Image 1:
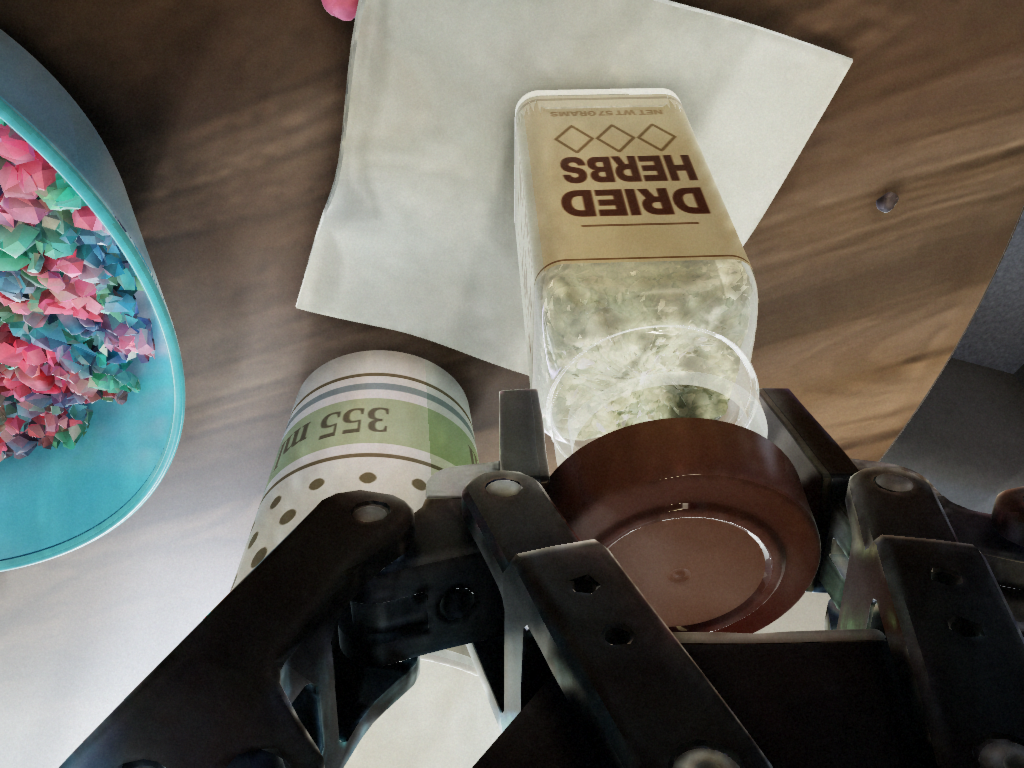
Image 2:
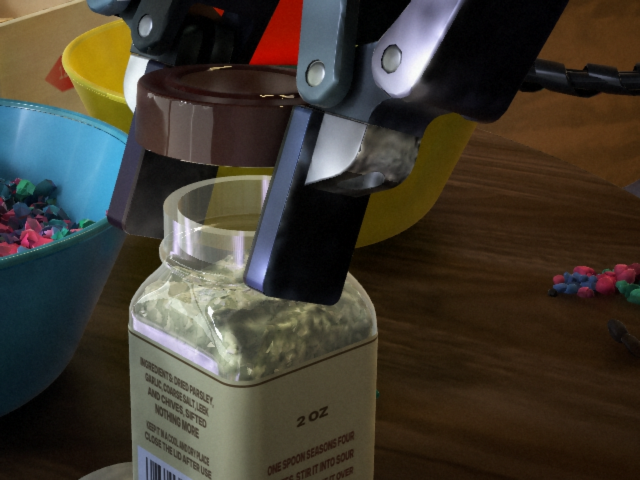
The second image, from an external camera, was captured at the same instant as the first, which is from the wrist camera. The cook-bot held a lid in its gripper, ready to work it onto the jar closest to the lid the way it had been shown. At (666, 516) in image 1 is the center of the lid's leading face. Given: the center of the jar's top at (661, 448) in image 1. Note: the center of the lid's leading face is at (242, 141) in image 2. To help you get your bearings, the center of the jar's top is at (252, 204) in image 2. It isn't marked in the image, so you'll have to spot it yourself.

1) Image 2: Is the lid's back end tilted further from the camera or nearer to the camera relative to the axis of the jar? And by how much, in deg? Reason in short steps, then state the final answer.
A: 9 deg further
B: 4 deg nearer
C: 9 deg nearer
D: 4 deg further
Leading end at (242, 141)
10 mm back along its center line: (244, 94)
If it were straight, that would be at (242, 95)
The difference has a component of 1.0 px further from the camera
At about 1.34 px/mm, that's 1.0 / 1.34 = 0.7 mm
Its back end leans asin(0.7 / 10) = 4° that way, so its leading end points nearer to the camera
So: D
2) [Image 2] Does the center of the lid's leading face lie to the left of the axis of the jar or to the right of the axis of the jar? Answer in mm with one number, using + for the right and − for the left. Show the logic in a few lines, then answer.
Leading end at (242, 141), jar at (252, 204)
Gap along the axis ≈ 13.9 mm
Pushed straight on, it lands at (242, 204)
Its miss has a component of 10.0 px to the left
Scale that way ≈ 4.72 px/mm
Offset = 10.0 / 4.72 = 2.1 mm
So: -2.1
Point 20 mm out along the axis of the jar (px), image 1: (683, 540)
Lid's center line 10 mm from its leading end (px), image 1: (676, 563)
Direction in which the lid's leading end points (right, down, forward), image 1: [-0.02, -0.63, 0.78]
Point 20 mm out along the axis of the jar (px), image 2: (252, 113)
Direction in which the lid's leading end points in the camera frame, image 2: [-0.05, 0.96, 0.29]
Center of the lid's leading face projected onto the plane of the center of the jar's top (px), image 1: (652, 454)
